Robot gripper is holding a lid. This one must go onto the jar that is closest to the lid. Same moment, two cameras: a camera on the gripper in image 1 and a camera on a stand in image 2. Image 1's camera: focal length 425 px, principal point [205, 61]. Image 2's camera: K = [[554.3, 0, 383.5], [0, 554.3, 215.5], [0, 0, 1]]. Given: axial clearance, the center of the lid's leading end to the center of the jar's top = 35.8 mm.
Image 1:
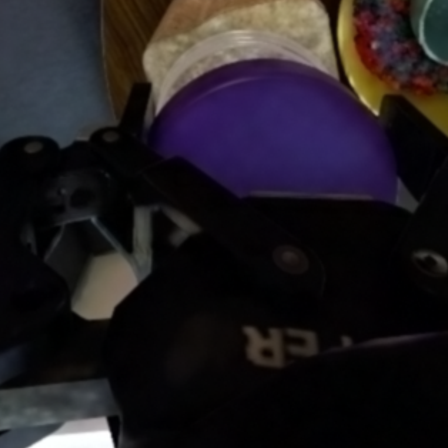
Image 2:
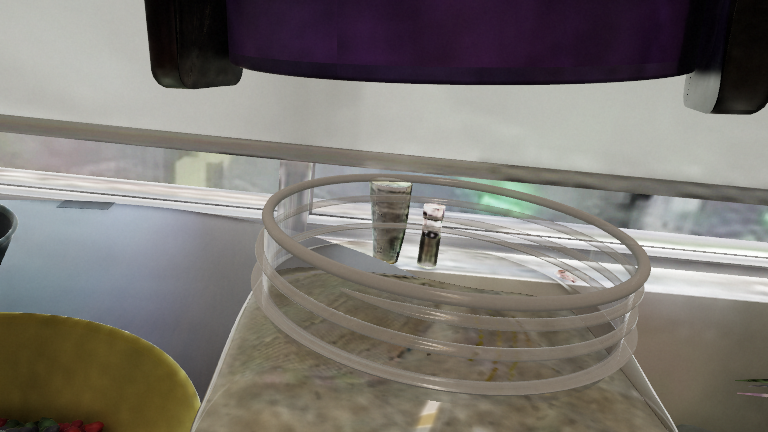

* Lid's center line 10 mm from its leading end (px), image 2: [456, 8]
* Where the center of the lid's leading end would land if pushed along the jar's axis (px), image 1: [256, 129]
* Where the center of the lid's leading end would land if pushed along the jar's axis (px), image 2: [433, 216]

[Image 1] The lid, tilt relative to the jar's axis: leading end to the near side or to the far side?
Far side

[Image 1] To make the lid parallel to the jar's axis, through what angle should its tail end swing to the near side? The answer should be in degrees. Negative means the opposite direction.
-4
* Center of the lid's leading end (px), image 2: [453, 58]
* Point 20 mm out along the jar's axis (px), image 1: [250, 157]
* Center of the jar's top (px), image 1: [248, 132]
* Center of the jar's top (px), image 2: [449, 216]
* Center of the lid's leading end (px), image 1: [261, 177]

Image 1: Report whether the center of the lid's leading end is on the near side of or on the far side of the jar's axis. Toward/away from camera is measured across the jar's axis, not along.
Near side
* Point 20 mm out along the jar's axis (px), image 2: [461, 132]

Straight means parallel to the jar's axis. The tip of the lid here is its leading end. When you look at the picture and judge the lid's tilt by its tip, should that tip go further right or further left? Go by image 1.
The tip should go further right.

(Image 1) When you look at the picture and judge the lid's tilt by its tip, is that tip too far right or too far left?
The tip is too far left.

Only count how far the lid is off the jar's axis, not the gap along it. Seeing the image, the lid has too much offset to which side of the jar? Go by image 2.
The left

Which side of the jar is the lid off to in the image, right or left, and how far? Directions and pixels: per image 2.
Left, 3.8 mm
